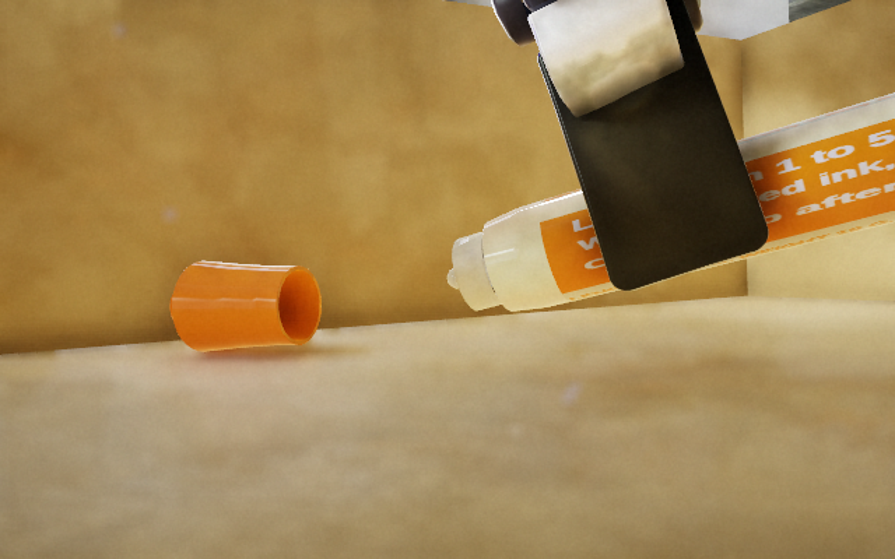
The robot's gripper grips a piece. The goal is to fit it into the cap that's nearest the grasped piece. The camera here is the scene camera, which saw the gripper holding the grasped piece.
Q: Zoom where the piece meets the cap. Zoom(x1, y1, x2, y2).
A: zoom(240, 19, 780, 559)
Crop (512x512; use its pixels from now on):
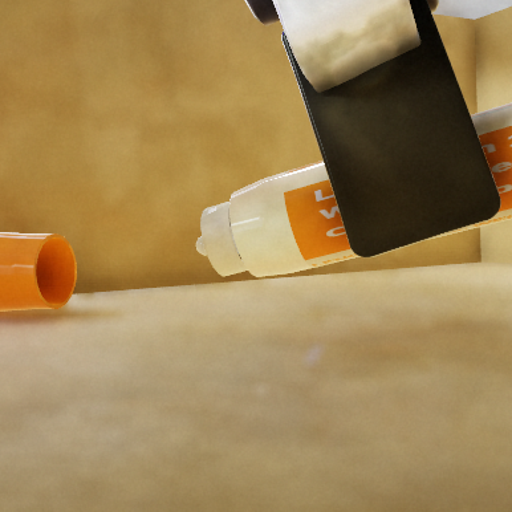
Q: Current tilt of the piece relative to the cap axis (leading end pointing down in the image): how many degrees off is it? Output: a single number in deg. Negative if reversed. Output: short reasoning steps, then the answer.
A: Leading end at [196, 247]
20 mm back along its center line: [301, 218]
If it were straight, that would be at [304, 245]
The difference has a component of 26.5 px up in the image
At about 5.84 px/mm, that's 26.5 / 5.84 = 4.5 mm
Its back end leans asin(4.5 / 20) = 13° that way, so its leading end points down in the image
Answer: 13
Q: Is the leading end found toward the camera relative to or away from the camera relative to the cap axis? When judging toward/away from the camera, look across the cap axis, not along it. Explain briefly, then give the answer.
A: Leading end at [196, 247], cap at [56, 271]
Gap along the axis ≈ 32.9 mm
Pushed straight in, it lands at [45, 250]
Its miss has a component of 10.6 px toward the camera
Scale that way ≈ 2.86 px/mm
Offset = 10.6 / 2.86 = 3.7 mm
Answer: toward
